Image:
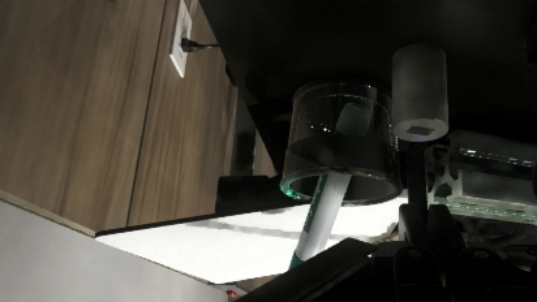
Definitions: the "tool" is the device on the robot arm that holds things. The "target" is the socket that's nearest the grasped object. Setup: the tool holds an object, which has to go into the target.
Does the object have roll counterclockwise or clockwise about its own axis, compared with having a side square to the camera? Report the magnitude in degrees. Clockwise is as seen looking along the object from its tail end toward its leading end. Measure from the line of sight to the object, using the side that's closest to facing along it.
Unclear from this view: probably between 19 deg clockwise and 16 deg counterclockwise. I'd look again from closer, or from another side.
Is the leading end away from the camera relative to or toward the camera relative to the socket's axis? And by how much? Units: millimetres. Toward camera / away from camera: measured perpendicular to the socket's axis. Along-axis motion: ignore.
Away, 0.4 mm
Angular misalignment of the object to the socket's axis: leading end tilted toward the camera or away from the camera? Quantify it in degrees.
Away, 13 deg
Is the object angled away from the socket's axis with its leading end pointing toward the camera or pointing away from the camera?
Away
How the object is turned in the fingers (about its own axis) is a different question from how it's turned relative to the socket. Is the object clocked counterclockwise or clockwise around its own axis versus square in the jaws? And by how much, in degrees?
Hard to tell from this view: probably between 2 deg clockwise and 33 deg counterclockwise. A closer look or another angle would help.
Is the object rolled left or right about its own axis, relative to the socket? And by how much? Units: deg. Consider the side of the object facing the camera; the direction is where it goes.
Hard to tell from this view: somewhere between 50 deg left and 15 deg left. I'd look again from closer, or from another side.
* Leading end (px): [414, 148]
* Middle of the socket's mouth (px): [420, 130]
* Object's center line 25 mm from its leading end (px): [417, 198]
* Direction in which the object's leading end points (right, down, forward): [0.03, -0.86, 0.50]
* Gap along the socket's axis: 8.3 mm
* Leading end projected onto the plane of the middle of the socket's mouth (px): [414, 131]
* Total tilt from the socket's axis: 13 deg
